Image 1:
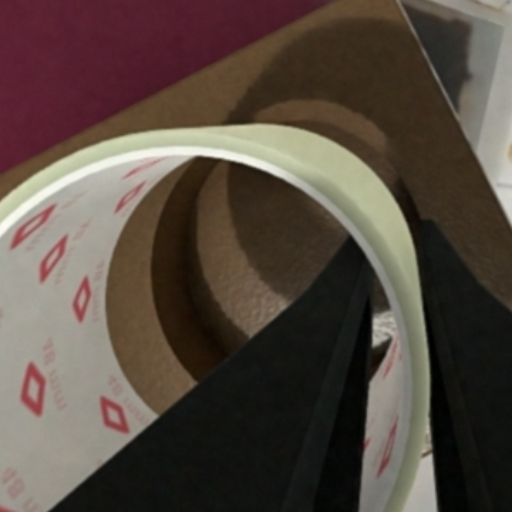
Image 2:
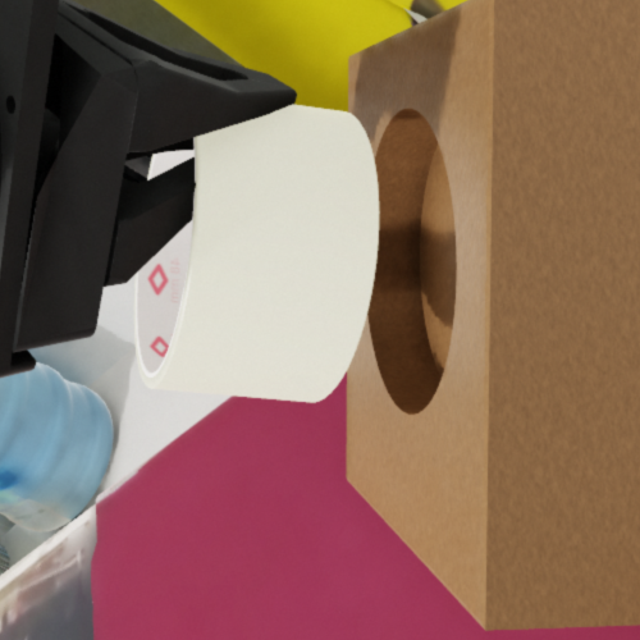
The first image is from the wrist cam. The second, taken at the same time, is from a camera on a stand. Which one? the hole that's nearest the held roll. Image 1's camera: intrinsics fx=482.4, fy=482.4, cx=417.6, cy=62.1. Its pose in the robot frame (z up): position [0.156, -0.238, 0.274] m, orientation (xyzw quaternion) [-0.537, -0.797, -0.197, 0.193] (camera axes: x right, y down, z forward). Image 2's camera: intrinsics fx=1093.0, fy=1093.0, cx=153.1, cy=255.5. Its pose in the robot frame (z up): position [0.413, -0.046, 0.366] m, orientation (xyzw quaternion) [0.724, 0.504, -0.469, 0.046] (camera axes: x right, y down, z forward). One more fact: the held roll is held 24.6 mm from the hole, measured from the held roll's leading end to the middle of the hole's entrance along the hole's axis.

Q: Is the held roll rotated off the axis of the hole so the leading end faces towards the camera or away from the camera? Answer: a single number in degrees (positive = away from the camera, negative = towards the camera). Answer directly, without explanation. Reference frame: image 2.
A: +6
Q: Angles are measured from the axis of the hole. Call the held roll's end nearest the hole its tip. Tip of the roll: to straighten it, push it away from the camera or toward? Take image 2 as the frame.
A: Toward
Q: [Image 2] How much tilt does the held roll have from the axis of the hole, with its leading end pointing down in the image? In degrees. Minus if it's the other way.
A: +7
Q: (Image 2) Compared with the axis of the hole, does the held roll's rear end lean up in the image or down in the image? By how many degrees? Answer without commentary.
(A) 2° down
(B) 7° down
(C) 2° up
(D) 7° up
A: D
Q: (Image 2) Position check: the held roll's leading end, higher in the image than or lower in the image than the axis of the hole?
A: Higher
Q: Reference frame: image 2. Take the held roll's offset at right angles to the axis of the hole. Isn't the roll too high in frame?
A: Yes
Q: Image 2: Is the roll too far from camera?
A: No
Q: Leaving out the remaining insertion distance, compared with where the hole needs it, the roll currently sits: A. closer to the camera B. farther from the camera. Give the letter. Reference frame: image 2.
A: A
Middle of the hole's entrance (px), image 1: x=284, y=262
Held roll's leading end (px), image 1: x=255, y=288
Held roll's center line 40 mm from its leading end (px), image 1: x=189, y=367
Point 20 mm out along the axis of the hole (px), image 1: x=256, y=281
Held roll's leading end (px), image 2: x=322, y=256
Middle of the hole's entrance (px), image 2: x=403, y=261
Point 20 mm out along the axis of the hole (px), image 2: x=337, y=262
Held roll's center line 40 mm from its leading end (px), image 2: x=189, y=241
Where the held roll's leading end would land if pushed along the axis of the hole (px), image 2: x=405, y=255
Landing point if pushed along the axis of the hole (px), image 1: x=291, y=263
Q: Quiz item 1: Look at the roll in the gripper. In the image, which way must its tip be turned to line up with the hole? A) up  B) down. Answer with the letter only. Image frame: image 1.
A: B
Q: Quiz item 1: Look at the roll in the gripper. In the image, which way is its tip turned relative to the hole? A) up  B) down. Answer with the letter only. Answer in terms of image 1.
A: A
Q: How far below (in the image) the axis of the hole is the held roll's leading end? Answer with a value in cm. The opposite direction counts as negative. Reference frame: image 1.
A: 0.0
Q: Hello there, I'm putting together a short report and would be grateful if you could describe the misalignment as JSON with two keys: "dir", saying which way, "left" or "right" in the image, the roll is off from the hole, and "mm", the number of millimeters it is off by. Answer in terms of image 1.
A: {"dir": "right", "mm": 2}
